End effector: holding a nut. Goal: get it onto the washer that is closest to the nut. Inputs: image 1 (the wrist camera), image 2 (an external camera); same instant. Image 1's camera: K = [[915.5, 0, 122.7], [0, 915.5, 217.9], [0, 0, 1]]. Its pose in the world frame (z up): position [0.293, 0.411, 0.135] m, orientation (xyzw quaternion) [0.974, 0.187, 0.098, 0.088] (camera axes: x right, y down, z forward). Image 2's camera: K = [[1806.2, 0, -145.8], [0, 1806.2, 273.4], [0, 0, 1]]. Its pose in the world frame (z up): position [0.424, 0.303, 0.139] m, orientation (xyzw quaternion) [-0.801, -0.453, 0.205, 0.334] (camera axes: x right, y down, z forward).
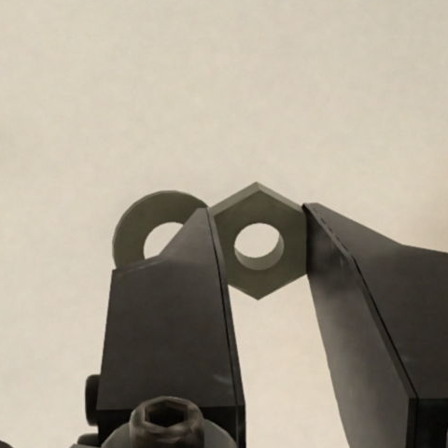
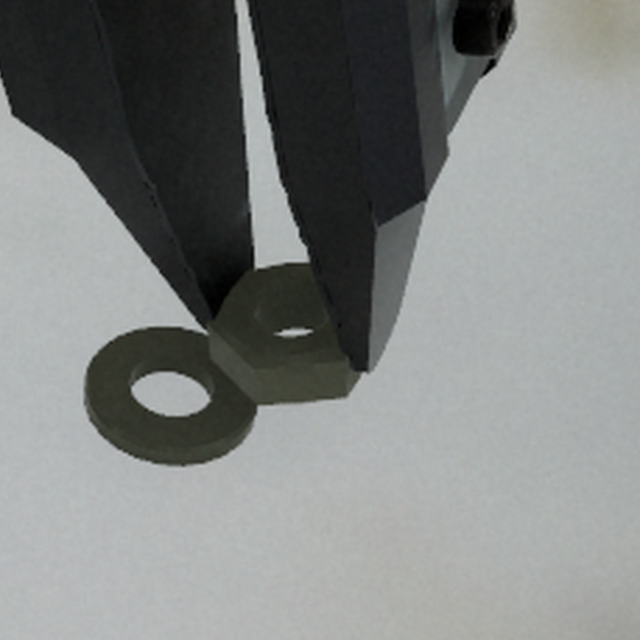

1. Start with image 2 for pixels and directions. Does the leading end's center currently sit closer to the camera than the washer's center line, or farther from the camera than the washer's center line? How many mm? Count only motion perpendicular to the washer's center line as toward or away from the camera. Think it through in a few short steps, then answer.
Image 2: leading end at x=296, y=356, washer at x=171, y=385
Image 1: leading end at x=255, y=234, washer at x=170, y=249
Let g be the gap along the axis, d the offset away from image 2's camera, and s the offset to the right in image 2
s ≈ 11.4 mm
In image 2 it looks 4.5 mm out along the axis: 0.68 g + 0.73 d - 0.03 s = 4.5
In image 1 it looks 6.3 mm out along the axis: 0.32 g - 0.9 d + 0.31 s = 6.3
Solving: g = 7.5 mm, d = -0.4 mm
Answer: 0.4 mm closer

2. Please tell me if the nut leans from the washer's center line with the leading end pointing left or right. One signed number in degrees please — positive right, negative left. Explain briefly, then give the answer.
Leading end at x=296, y=356
10 mm back along its center line: x=288, y=279
If it were straight, that would be at x=312, y=282
The difference has a component of 23.6 px left
At about 11.08 px/mm, that's 23.6 / 11.08 = 2.1 mm
Its rear end leans asin(2.1 / 10) = 12° that way, so its leading end points right
Answer: 12

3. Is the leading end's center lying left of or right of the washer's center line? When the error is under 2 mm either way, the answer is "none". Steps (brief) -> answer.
Leading end at x=296, y=356, washer at x=171, y=385
Gap along the axis ≈ 7.6 mm
Pushed straight on, it lands at x=285, y=409
Its miss has a component of 116.6 px right
Scale that way ≈ 10.21 px/mm
Offset = 116.6 / 10.21 = 11.4 mm
Answer: Right
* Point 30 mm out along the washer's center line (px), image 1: x=222, y=309
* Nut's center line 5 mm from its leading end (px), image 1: x=258, y=244
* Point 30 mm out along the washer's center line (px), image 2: x=203, y=157
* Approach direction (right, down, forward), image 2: [0.03, 0.72, 0.69]
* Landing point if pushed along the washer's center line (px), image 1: x=240, y=223

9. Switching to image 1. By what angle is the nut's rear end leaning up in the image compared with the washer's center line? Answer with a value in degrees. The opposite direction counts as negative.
-4

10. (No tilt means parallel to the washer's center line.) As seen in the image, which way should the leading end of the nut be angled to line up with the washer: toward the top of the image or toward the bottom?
bottom
